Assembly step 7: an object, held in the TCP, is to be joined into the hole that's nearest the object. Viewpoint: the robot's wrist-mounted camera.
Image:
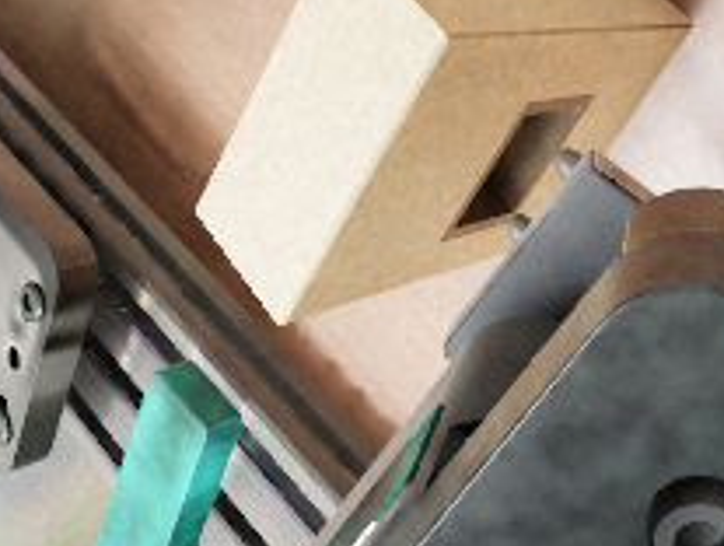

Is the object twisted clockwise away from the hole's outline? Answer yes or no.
Yes
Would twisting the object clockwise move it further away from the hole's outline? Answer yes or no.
Yes
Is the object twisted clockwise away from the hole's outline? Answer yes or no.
Yes
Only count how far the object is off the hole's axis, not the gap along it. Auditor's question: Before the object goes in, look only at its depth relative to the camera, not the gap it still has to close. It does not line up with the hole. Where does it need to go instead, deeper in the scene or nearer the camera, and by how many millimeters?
Deeper in the scene, 9.3 mm
